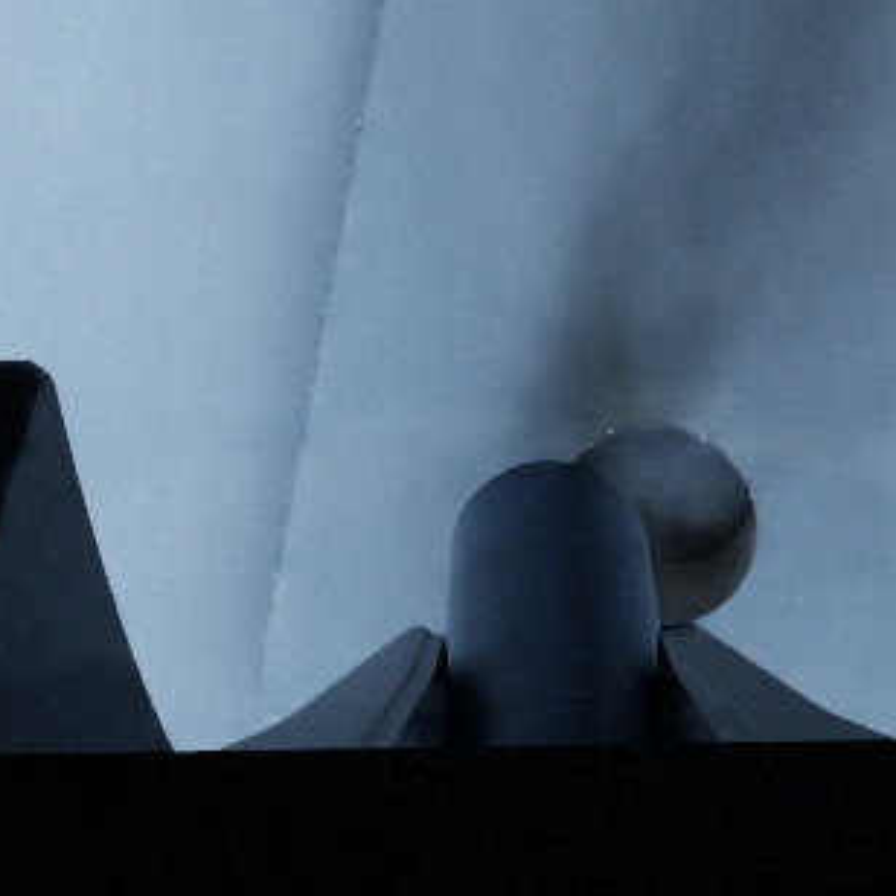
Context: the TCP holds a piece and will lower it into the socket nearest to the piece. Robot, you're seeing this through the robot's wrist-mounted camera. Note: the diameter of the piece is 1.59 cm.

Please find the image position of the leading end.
[549, 556]
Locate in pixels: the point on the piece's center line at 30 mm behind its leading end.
[554, 729]
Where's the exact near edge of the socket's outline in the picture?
[677, 428]
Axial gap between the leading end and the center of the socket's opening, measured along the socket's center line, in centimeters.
1.17 cm
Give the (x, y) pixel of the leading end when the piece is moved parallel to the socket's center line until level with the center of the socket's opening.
[564, 505]
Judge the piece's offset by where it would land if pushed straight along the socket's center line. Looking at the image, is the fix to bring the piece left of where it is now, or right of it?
The fix is to bring it right.
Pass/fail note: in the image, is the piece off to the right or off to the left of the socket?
Off to the left
